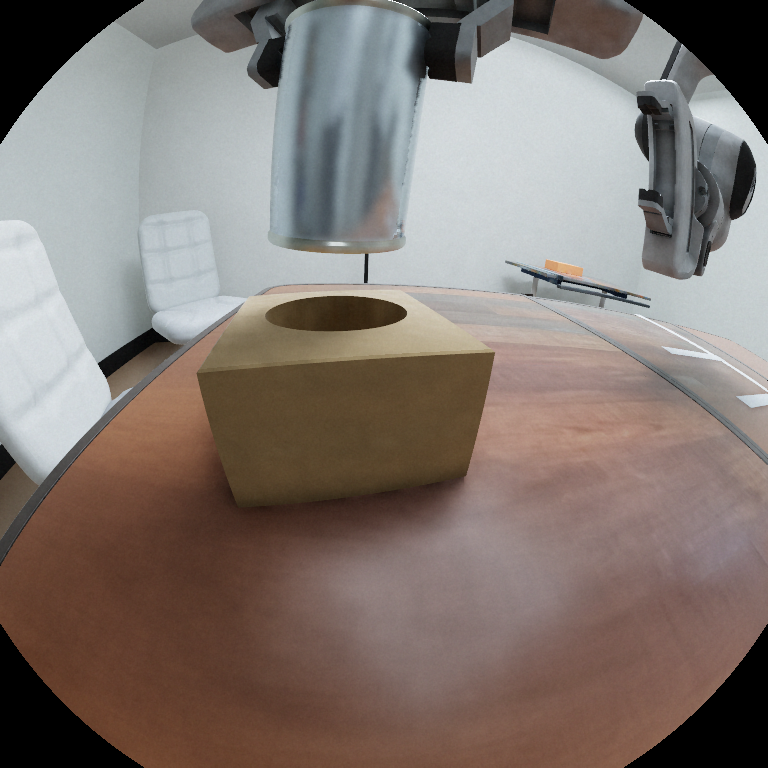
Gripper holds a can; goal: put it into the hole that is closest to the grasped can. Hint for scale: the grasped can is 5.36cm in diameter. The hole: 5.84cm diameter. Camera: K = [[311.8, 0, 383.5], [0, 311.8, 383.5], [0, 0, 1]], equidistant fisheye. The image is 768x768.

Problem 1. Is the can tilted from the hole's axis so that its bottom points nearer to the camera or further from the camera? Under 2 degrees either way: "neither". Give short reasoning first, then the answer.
If it were straight, the can would be seen about 89° from end-on
It's seen about 79° from end-on
Its back end leans 89 - 79 = 10° nearer to the camera, so its bottom points further from the camera
So: further

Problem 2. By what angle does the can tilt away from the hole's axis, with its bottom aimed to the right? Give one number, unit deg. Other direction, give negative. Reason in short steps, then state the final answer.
Bottom at (336, 237)
50 mm back along its center line: (348, 113)
If it were straight, that would be at (341, 119)
The difference has a component of 6.5 px to the right
At about 2.7 px/mm, that's 6.5 / 2.7 = 2.4 mm
Its back end leans asin(2.4 / 50) = 3° that way, so its bottom points to the left
So: -3

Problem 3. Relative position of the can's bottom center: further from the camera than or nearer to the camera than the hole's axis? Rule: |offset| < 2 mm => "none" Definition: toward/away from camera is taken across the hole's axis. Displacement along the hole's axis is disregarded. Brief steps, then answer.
Bottom at (336, 237), hole at (336, 309)
Gap along the axis ≈ 29.6 mm
Pushed straight in, it lands at (336, 309)
Its miss has a component of 0.0 px further from the camera
Scale that way ≈ 0.58 px/mm
Offset = 0.0 / 0.58 = 0.0 mm
So: none

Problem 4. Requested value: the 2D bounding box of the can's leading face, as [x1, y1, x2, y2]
[268, 226, 405, 254]

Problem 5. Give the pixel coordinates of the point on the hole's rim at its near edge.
(336, 331)

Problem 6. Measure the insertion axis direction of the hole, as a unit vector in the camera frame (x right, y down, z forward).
[-0.04, 0.89, 0.46]

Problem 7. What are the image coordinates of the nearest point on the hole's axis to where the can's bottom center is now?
(336, 237)
